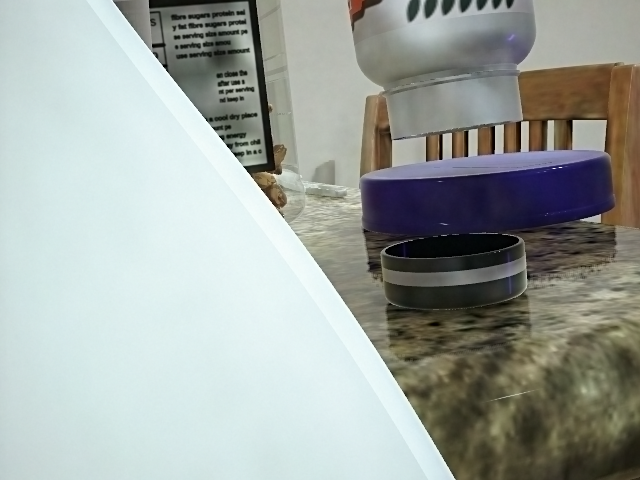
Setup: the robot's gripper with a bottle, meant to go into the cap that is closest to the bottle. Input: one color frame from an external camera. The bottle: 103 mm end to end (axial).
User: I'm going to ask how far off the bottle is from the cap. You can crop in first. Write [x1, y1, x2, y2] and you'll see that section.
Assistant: [260, 0, 640, 380]
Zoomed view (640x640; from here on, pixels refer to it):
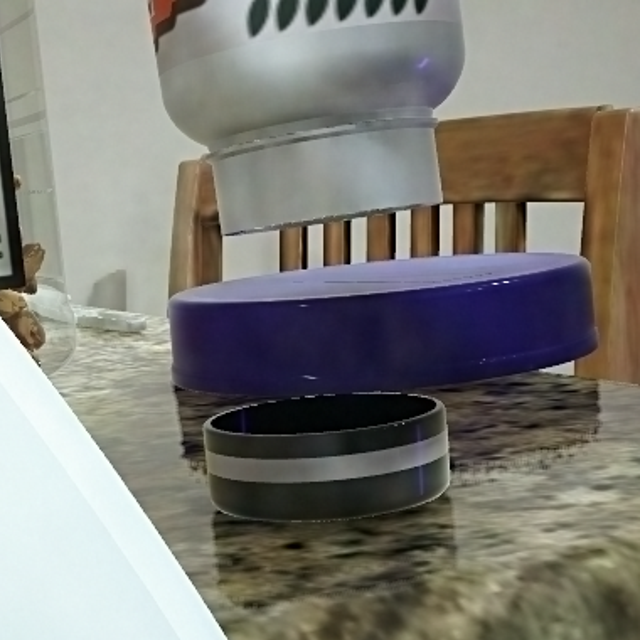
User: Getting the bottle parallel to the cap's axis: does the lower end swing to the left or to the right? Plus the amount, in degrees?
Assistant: 3 degrees left
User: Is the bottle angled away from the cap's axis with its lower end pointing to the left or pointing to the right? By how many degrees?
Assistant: 3 degrees right
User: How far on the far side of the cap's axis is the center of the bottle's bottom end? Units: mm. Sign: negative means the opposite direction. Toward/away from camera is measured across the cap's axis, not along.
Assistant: 7
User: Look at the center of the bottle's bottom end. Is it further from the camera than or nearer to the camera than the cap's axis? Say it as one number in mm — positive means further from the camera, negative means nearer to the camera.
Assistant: 7
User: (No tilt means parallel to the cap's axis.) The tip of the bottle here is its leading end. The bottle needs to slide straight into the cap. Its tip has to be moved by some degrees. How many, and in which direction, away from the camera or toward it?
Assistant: 4 degrees, away from the camera.
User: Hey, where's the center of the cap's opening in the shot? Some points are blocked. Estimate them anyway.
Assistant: (322,413)
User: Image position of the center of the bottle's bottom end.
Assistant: (331,219)
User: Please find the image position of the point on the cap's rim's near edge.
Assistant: (322,432)
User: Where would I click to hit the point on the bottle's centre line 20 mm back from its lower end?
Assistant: (315,99)
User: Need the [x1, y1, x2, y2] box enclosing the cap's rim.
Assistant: [209, 393, 436, 434]
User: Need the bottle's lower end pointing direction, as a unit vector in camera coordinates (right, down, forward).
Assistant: [0.15, 0.99, 0.07]
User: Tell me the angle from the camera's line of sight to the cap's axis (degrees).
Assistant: 81
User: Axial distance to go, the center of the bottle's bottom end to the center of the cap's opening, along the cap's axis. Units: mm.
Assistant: 31 mm
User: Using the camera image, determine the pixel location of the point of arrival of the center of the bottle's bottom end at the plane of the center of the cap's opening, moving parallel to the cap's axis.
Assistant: (347,403)
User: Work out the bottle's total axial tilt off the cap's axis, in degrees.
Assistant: 5
